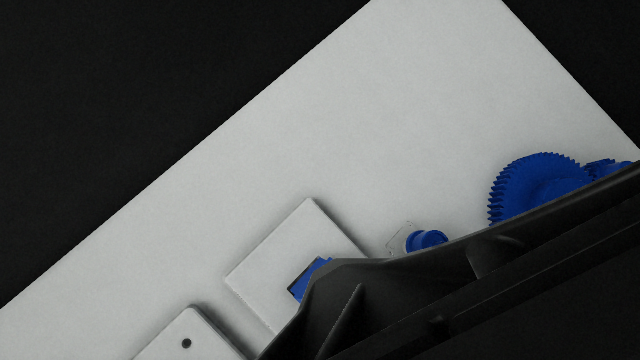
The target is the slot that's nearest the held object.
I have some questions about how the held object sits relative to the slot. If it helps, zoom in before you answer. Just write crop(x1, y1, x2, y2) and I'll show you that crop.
crop(270, 230, 370, 330)
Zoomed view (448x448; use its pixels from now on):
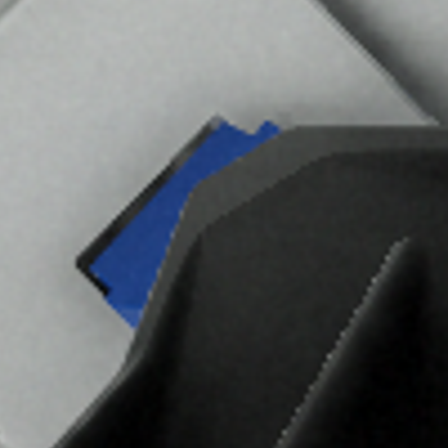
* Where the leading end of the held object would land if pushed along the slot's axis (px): (171, 213)
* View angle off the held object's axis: 26°
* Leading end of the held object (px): (179, 216)
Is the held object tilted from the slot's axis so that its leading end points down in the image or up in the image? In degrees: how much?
Unclear from this view: somewhere between 28° up and 1° down. I'd look again from closer, or from another side.
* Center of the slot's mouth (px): (174, 215)
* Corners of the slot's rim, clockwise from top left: (218, 111), (273, 168), (128, 321), (72, 263)
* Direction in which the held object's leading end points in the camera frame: [-0.39, -0.03, 0.92]
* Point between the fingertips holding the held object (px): (291, 203)
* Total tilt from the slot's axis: 16°
